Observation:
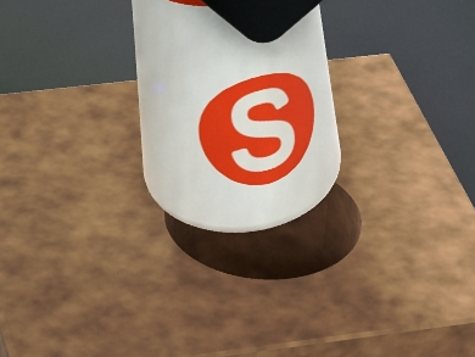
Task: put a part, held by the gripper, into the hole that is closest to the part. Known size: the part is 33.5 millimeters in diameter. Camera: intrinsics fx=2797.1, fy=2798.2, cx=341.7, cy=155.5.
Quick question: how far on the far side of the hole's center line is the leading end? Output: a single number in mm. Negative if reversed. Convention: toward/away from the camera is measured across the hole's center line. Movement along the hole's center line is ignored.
-5.2

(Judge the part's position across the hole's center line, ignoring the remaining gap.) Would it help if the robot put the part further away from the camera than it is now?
Yes

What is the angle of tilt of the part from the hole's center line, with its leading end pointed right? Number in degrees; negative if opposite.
+8

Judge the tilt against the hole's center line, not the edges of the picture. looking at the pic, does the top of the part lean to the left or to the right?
left

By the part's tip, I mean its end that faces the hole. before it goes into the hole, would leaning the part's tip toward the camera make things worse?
no

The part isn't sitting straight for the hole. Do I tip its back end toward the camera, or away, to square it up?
Away

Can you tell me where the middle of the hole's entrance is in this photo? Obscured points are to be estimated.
(263, 218)

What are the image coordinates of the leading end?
(243, 175)

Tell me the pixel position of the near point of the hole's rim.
(259, 279)

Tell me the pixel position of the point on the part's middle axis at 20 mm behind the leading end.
(233, 82)

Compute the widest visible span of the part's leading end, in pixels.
190

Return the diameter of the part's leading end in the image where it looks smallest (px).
122

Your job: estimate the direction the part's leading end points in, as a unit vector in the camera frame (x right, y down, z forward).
[0.06, 0.77, 0.64]

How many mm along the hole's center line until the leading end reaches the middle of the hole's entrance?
12.7 mm
